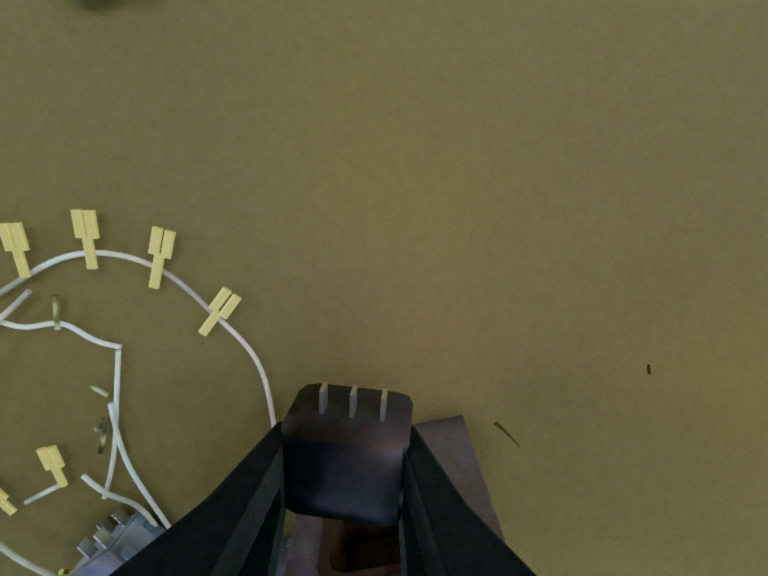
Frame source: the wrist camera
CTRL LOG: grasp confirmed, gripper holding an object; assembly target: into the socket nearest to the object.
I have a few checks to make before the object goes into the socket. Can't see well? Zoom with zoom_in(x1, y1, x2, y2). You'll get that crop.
zoom_in(240, 296, 520, 576)
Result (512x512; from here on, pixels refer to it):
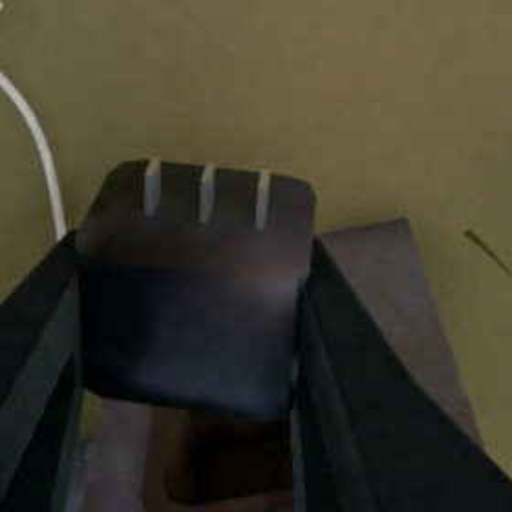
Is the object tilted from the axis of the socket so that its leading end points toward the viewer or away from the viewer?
Away
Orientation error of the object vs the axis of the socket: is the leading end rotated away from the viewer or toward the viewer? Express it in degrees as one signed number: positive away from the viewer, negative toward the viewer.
7
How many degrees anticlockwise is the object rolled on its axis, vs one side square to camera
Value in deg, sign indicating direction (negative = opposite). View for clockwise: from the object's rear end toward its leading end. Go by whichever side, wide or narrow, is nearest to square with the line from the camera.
-10
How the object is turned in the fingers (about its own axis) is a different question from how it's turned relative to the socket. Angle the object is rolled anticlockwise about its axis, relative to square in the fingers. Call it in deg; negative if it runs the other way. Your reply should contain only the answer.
-9
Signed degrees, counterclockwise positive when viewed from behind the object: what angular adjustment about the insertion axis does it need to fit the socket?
+8
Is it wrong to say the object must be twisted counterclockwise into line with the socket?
No
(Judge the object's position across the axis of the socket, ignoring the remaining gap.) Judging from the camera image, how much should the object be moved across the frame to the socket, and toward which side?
6 mm toward the right
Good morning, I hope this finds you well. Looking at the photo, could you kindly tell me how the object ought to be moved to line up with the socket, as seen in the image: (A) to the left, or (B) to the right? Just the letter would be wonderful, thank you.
B
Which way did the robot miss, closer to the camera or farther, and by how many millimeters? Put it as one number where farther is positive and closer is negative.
-10 mm
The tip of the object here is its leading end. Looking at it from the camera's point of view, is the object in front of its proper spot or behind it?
front
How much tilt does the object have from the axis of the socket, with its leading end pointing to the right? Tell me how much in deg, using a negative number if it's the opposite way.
-13
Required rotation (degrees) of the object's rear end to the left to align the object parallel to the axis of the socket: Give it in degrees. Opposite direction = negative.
13
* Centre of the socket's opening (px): (261, 425)
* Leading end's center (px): (198, 343)
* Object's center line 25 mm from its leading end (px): (202, 188)
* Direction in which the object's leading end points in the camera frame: [-0.05, 0.93, 0.35]
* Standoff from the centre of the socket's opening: 27 mm
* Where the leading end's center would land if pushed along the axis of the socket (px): (240, 492)
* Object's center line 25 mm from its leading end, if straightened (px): (153, 185)
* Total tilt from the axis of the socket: 15°
